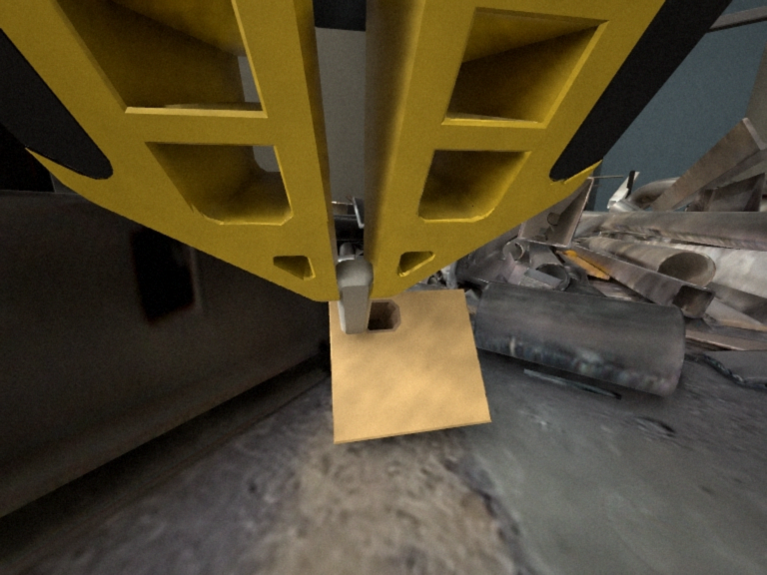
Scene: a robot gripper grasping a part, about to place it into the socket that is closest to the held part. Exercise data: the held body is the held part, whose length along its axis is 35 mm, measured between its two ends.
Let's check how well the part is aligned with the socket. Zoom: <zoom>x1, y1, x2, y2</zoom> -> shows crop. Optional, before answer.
<zoom>270, 260, 440, 430</zoom>
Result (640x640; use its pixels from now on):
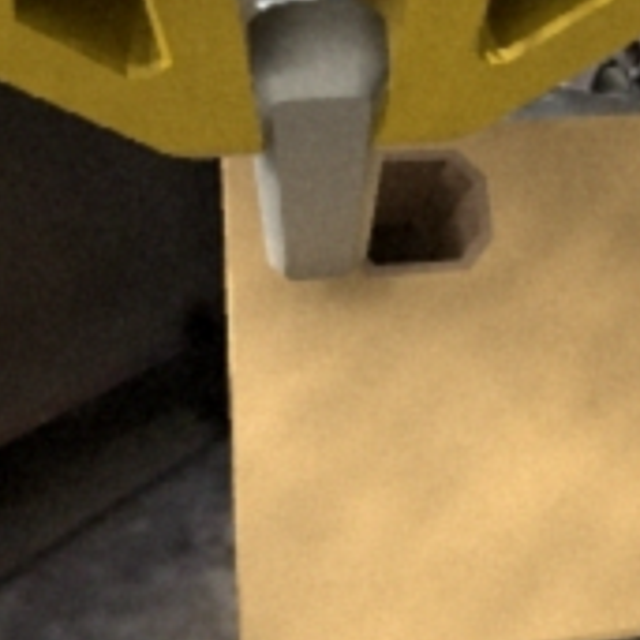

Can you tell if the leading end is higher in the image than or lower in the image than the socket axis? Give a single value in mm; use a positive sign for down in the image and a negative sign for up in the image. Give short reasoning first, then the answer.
Leading end at (316, 250), socket at (413, 211)
Gap along the axis ≈ 0.5 mm
Pushed straight in, it lands at (316, 251)
Its miss has a component of 44.2 px down in the image
Scale that way ≈ 12.55 px/mm
Offset = 44.2 / 12.55 = 3.5 mm
Answer: 3.5

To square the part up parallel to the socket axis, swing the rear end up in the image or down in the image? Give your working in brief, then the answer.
Leading end at (316, 250)
30 mm back along its center line: (318, 81)
If it were straight, that would be at (352, 117)
The difference has a component of 34.2 px up in the image
At about 18.7 px/mm, that's 34.2 / 18.7 = 1.8 mm
Its rear end leans asin(1.8 / 30) = 3° that way, so its leading end points down in the image
Answer: down

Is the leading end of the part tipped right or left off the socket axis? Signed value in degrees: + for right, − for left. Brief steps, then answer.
Leading end at (316, 250)
30 mm back along its center line: (318, 81)
If it were straight, that would be at (352, 117)
The difference has a component of 35.8 px left
At about 20.07 px/mm, that's 35.8 / 20.07 = 1.8 mm
Its rear end leans asin(1.8 / 30) = 3° that way, so its leading end points right
Answer: 3

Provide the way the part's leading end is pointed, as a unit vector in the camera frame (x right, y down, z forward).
[-0.10, 0.41, 0.91]
